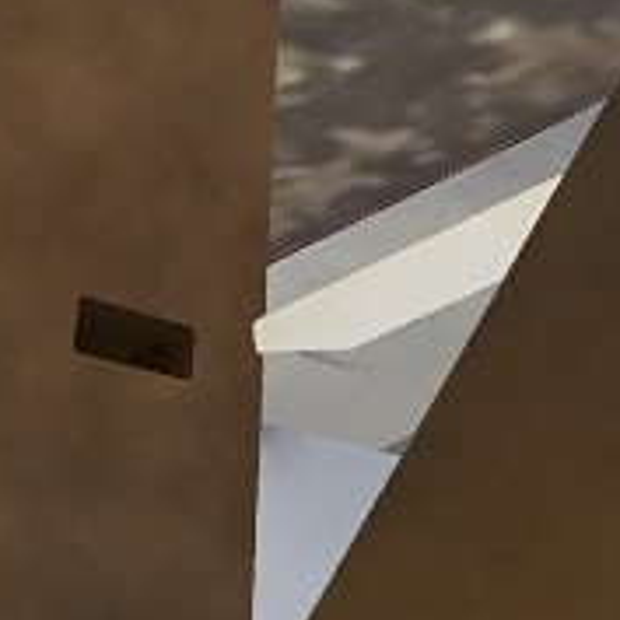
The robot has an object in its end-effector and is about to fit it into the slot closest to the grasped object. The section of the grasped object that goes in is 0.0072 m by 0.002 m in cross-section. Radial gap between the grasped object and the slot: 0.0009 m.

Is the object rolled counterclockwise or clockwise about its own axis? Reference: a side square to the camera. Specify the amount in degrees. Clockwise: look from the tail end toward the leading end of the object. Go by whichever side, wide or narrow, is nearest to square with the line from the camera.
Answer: 20° clockwise
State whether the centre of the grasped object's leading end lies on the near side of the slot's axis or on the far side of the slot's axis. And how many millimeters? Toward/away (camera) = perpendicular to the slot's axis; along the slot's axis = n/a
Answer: 0.3 mm to the near side
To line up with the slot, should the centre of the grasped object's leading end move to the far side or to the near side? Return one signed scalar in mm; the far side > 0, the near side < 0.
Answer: +0.3
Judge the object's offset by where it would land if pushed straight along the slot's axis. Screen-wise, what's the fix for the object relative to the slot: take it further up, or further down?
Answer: Take it further up on the screen.
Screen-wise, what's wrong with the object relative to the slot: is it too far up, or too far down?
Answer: It's too far down on the screen.
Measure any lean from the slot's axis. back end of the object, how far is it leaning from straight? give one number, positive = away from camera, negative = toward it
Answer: -9°
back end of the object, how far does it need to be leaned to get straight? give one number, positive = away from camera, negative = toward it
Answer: +9°
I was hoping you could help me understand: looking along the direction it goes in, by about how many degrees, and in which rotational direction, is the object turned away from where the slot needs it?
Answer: 12° counterclockwise
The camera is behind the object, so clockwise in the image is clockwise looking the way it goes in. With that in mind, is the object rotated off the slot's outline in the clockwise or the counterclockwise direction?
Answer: It's rotated off in the counterclockwise direction.
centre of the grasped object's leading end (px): (302, 335)
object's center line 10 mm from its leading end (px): (418, 281)
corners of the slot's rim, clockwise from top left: (79, 294), (195, 327), (191, 381), (72, 351)
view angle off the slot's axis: 47°
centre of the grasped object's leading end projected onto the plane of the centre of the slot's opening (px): (158, 402)
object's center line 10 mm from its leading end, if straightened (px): (434, 275)
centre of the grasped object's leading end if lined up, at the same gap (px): (279, 271)
